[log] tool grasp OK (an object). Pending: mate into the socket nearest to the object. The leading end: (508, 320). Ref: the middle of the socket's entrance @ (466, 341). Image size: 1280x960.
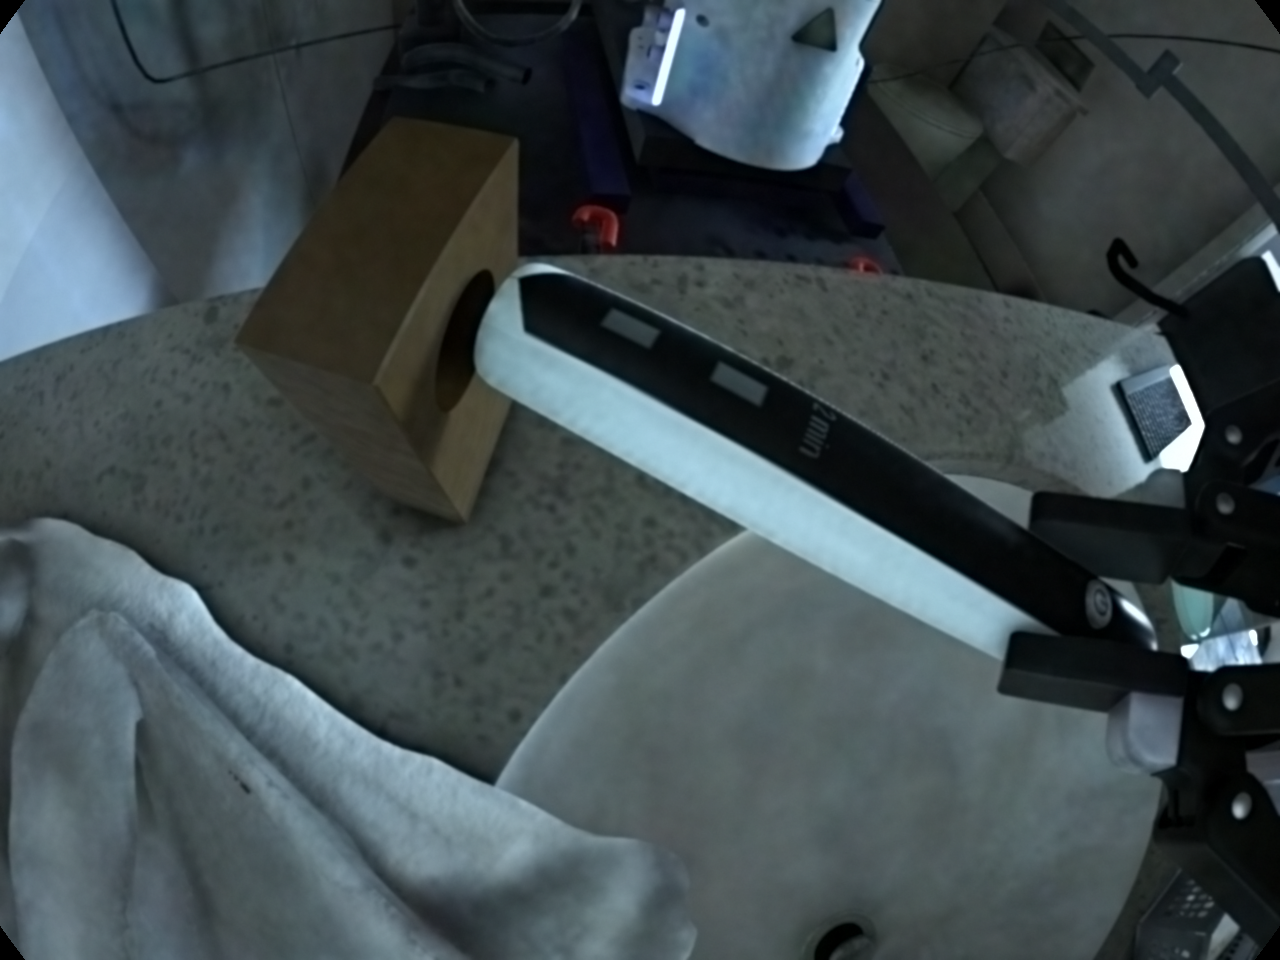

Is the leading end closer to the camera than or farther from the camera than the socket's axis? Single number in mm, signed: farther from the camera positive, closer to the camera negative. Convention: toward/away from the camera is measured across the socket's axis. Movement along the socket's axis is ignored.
-3

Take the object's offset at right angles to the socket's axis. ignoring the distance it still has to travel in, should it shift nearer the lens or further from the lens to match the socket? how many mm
further from the lens, 3 mm

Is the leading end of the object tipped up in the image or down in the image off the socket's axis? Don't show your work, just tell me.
Up
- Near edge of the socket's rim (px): (442, 337)
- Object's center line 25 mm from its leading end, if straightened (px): (642, 362)

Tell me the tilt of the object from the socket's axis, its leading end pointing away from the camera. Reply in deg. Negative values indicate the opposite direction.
9.0

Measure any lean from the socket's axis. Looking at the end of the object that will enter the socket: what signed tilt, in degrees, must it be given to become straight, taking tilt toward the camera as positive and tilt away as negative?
9.0°
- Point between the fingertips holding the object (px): (1016, 594)
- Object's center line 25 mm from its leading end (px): (634, 380)
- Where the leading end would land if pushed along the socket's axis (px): (471, 309)
